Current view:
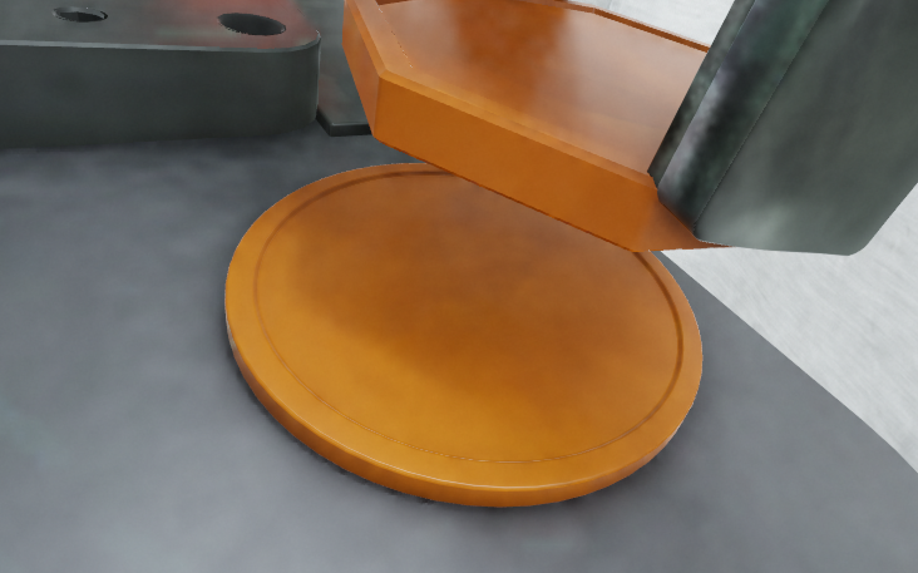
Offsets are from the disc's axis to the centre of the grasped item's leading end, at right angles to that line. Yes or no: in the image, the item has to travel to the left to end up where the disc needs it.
Yes

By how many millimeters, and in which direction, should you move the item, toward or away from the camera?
9.3 mm toward the camera

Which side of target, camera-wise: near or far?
Far.

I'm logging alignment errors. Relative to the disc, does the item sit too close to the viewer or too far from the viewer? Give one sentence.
It sits too far from the viewer.
